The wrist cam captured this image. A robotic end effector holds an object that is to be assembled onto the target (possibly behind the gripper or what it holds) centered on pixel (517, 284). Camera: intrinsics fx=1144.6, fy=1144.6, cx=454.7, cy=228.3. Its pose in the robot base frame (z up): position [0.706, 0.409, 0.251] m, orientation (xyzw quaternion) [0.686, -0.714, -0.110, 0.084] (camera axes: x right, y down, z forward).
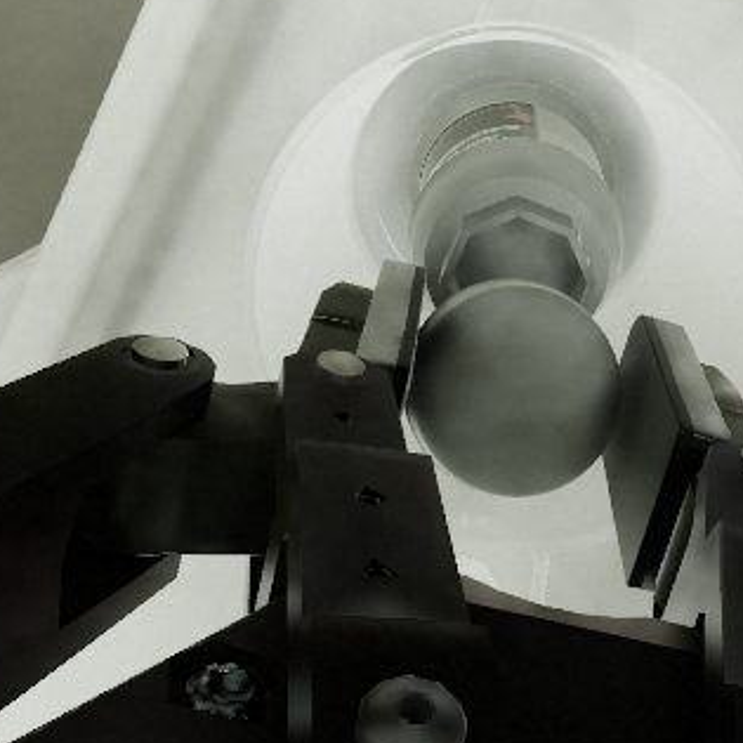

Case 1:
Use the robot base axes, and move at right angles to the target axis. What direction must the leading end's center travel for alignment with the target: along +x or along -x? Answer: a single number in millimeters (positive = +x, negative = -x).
8.2
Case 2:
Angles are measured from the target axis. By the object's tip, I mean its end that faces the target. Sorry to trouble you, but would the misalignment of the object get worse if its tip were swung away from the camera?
Yes
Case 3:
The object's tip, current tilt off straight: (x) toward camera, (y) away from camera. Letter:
y
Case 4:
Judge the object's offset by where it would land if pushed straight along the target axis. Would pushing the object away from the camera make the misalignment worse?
Yes
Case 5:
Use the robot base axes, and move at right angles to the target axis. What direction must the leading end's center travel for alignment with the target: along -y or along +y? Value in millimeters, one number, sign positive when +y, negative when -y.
-1.8
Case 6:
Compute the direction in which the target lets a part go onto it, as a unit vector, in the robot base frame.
[0.00, 0.00, -1.00]
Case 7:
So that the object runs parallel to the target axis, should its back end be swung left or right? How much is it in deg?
left, 6 degrees
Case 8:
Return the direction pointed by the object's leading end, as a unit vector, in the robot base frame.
[-0.34, 0.10, -0.94]
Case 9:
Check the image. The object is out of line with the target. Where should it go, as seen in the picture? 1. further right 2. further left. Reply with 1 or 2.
1
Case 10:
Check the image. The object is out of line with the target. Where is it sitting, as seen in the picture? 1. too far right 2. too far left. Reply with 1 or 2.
2
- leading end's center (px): [510, 386]
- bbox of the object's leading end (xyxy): [403, 279, 616, 495]
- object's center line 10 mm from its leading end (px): [518, 391]
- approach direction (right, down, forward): [0.03, -0.27, 0.96]
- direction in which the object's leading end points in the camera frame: [-0.06, 0.07, 1.00]
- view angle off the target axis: 19 degrees
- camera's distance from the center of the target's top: 18.4 cm
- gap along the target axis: 21.7 mm
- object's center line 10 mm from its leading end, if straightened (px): [511, 416]
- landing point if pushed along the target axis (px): [508, 332]
